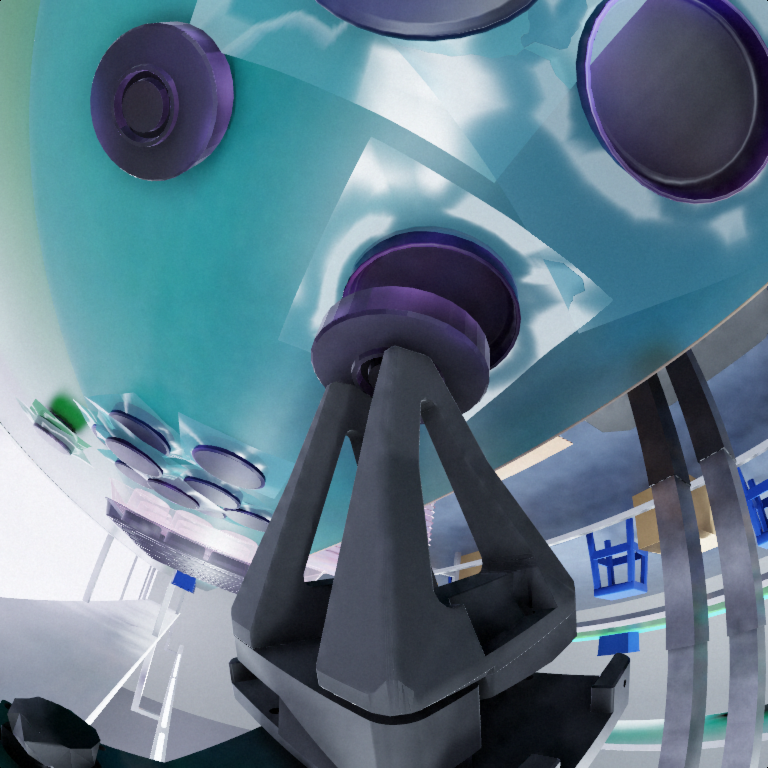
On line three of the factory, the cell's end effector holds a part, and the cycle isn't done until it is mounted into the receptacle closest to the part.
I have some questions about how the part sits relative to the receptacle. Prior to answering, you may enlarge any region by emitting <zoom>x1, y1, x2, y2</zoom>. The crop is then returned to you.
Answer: <zoom>210, 150, 560, 500</zoom>
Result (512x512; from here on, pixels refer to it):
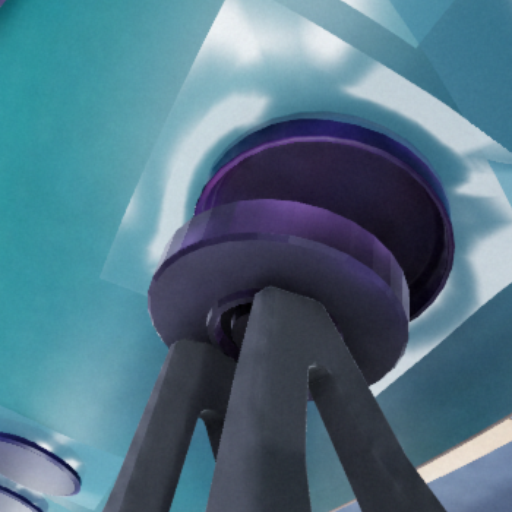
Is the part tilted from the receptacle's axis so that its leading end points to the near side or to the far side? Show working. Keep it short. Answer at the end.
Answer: Leading end at (282, 291)
10 mm back along its center line: (275, 327)
If it were straight, that would be at (276, 325)
The difference has a component of 2.6 px to the far side
At about 3.21 px/mm, that's 2.6 / 3.21 = 0.8 mm
Its back end leans asin(0.8 / 10) = 5° that way, so its leading end points to the near side
Final answer: Near side
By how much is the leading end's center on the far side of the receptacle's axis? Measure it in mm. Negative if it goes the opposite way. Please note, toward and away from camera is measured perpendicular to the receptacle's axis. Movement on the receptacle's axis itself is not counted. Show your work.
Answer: Leading end at (282, 291), receptacle at (321, 254)
Gap along the axis ≈ 11.7 mm
Pushed straight in, it lands at (290, 257)
Its miss has a component of 8.5 px to the far side
Scale that way ≈ 3.26 px/mm
Offset = 8.5 / 3.26 = 2.6 mm
Final answer: 2.6
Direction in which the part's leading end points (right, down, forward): [0.18, -0.80, 0.57]
